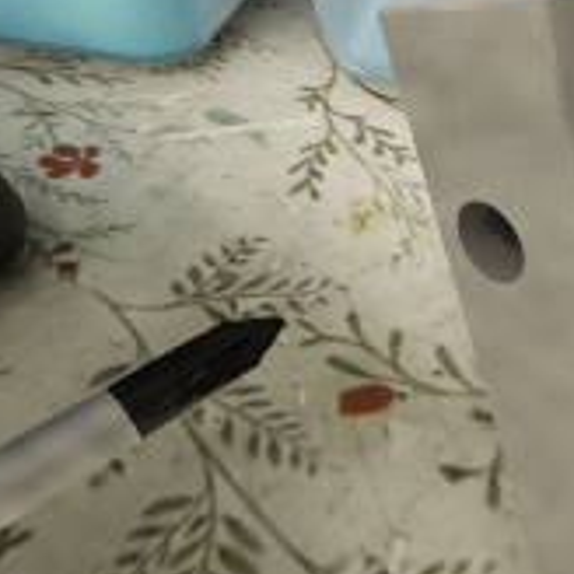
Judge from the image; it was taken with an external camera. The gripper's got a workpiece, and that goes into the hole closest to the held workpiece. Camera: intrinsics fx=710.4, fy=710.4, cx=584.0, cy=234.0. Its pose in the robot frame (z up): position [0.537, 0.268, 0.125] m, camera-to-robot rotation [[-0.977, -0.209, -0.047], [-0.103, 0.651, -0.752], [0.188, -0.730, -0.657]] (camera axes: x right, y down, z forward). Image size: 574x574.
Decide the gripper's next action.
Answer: Move the workpiece 0.005 m down in the image. Then guide it straight in.

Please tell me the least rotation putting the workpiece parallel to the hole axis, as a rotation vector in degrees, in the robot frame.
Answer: [0, 0, 0]

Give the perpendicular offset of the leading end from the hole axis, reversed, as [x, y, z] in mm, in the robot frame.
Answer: [-4.0, 2.5, -1.3]

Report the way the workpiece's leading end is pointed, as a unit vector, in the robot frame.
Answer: [-0.53, -0.85, 0.01]

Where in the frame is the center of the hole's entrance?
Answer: (489, 243)

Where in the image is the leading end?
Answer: (282, 320)

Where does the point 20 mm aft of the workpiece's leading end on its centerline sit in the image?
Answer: (49, 458)

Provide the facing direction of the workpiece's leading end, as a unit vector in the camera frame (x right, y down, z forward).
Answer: [0.61, -0.45, 0.66]

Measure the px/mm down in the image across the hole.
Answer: 8.7

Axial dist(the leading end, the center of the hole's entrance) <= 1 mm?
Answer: No

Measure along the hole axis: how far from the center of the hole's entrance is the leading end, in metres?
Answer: 0.024 m

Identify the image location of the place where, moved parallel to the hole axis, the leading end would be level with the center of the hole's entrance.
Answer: (461, 214)

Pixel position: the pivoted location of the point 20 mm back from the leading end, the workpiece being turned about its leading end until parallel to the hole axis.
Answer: (49, 458)

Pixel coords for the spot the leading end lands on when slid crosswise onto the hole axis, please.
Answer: (315, 357)
